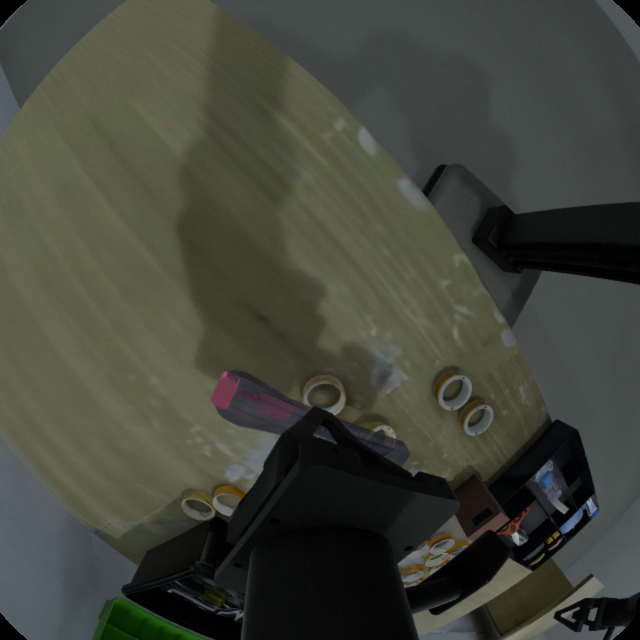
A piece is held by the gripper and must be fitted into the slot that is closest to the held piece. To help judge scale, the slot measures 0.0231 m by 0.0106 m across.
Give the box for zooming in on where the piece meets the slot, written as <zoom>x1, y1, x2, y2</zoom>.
<zoom>280, 340, 560, 620</zoom>
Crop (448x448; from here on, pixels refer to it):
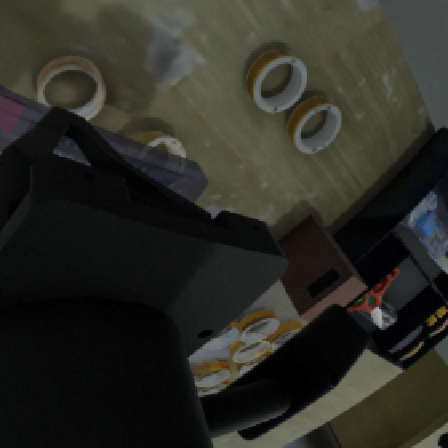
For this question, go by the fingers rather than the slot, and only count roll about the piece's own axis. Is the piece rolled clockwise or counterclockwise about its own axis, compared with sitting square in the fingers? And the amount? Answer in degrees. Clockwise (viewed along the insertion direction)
Counterclockwise, 2°
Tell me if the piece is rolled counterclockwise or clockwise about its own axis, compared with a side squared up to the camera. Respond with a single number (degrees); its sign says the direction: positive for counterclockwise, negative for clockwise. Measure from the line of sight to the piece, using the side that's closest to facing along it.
-30
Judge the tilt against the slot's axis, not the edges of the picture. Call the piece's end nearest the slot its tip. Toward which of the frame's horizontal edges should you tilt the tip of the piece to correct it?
Toward the bottom edge
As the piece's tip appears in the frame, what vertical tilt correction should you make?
Tip tilted down
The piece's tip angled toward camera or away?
toward
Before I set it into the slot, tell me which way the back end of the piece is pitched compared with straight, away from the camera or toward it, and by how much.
Away from the camera by 2°
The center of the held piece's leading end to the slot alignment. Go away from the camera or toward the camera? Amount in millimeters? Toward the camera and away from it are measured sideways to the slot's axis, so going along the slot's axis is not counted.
Away, 0.3 mm
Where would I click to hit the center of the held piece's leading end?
(198, 188)
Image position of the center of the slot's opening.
(323, 282)
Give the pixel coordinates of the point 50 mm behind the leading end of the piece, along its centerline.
(109, 159)
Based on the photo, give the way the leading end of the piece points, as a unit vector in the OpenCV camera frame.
[0.88, 0.43, 0.20]
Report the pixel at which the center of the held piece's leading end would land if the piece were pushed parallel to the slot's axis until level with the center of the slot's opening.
(323, 282)
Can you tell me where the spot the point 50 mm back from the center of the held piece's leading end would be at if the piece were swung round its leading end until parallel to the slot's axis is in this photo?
(129, 132)
